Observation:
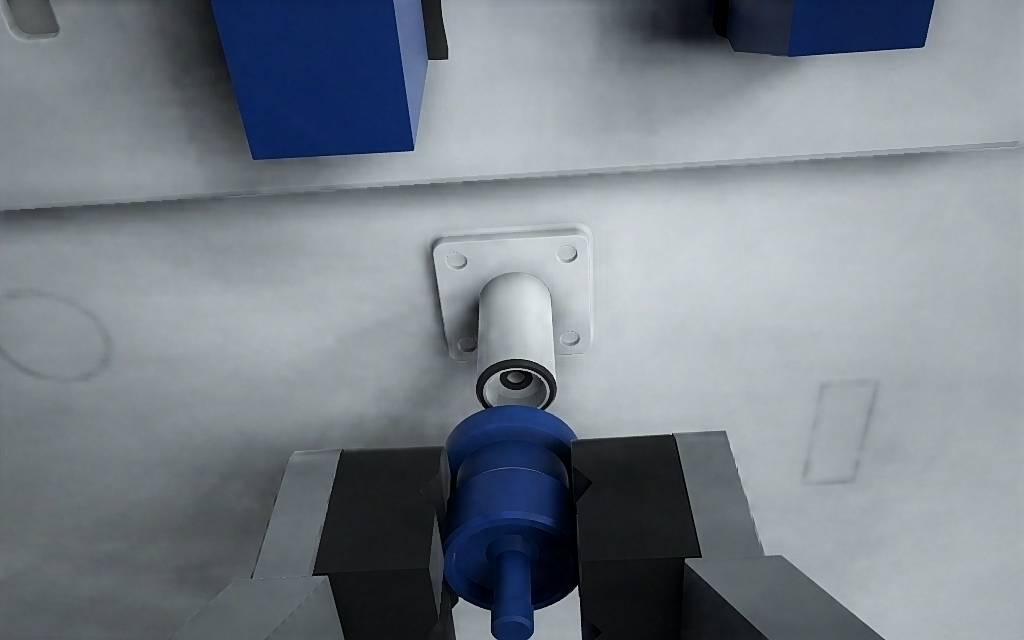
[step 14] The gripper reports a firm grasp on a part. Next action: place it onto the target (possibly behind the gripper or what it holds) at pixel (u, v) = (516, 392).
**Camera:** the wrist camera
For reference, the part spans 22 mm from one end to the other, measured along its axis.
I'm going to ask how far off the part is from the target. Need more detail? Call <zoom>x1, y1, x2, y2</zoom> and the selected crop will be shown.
<zoom>280, 210, 710, 640</zoom>
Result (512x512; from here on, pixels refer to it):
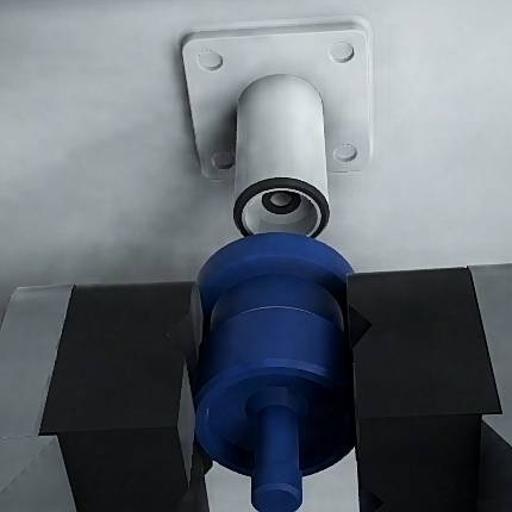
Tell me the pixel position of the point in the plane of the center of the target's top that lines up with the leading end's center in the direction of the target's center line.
[276, 267]
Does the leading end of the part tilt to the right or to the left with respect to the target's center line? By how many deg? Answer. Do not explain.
0 degrees
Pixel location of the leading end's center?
[276, 293]
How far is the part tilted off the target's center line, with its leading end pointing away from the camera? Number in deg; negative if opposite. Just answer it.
6
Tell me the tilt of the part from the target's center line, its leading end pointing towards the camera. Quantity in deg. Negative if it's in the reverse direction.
-6
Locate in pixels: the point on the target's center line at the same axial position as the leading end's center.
[281, 244]
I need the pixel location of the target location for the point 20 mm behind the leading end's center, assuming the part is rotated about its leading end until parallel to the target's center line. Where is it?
[278, 495]
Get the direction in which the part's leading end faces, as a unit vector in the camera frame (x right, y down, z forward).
[0.00, -0.55, 0.84]
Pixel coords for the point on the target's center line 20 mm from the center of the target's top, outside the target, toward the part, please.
[284, 408]
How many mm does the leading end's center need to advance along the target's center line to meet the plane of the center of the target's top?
3.2 mm
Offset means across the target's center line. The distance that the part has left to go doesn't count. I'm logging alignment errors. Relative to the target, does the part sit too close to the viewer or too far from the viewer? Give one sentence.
It sits too far from the viewer.
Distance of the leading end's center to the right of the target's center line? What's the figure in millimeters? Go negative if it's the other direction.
-0.5
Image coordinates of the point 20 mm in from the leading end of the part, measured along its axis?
[276, 479]
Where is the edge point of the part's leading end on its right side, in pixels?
[360, 293]
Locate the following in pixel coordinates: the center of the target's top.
[281, 217]
